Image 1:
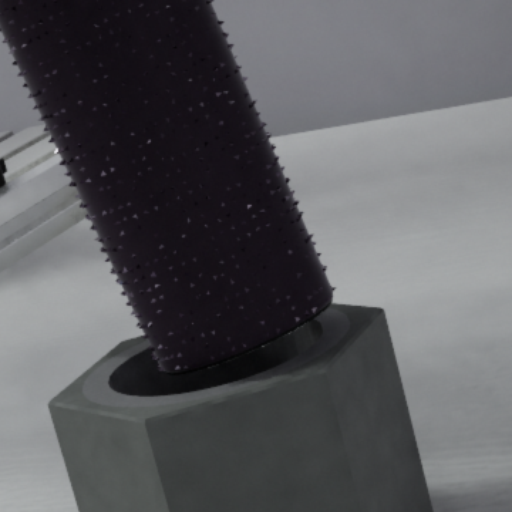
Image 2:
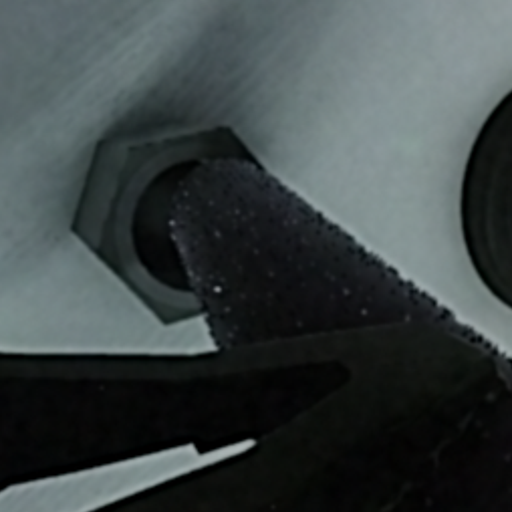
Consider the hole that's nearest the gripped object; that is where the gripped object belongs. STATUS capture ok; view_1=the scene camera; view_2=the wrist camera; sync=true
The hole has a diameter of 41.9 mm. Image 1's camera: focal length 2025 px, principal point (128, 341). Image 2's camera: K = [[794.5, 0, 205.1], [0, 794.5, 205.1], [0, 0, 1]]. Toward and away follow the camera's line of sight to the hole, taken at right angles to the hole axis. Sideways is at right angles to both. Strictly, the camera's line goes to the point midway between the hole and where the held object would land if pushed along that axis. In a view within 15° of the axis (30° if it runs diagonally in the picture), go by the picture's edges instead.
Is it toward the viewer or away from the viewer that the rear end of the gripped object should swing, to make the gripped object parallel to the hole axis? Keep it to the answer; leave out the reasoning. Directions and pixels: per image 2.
away
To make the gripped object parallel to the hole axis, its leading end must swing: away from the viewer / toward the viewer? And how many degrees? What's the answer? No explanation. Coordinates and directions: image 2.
toward, 6 degrees
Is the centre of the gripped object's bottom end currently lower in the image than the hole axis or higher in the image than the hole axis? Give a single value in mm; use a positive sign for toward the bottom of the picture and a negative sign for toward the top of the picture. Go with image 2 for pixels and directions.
-7.4
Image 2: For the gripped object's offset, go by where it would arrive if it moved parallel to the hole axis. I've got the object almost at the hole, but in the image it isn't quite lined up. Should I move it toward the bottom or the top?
bottom
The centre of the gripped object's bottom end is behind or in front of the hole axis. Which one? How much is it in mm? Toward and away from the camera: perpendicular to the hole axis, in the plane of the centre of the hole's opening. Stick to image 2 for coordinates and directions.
behind, 5.5 mm
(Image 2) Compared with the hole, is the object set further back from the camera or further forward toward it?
Further back
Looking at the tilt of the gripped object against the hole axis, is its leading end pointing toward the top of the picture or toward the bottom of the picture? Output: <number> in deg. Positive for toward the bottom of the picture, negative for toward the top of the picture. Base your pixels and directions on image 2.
-10
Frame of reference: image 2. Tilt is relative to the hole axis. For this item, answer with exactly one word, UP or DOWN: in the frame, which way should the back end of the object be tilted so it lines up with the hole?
UP
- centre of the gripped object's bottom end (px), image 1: (249, 336)
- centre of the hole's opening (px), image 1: (215, 354)
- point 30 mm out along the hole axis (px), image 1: (174, 203)
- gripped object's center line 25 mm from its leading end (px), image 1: (195, 214)
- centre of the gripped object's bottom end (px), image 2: (225, 212)
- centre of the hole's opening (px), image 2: (197, 226)
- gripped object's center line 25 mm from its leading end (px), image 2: (241, 234)
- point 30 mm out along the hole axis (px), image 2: (231, 242)
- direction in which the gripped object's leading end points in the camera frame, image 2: [-0.16, -0.24, 0.96]
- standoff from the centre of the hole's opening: 3.3 mm
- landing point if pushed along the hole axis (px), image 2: (221, 211)
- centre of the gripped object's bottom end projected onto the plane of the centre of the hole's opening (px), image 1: (254, 352)
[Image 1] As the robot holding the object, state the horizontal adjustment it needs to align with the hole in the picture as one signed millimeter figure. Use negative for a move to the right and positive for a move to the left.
+7.1 mm
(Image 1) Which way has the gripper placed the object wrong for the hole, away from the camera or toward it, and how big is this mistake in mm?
Toward the camera, 5.9 mm.
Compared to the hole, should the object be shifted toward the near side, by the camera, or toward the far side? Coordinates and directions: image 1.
Toward the far side, 5.9 mm.
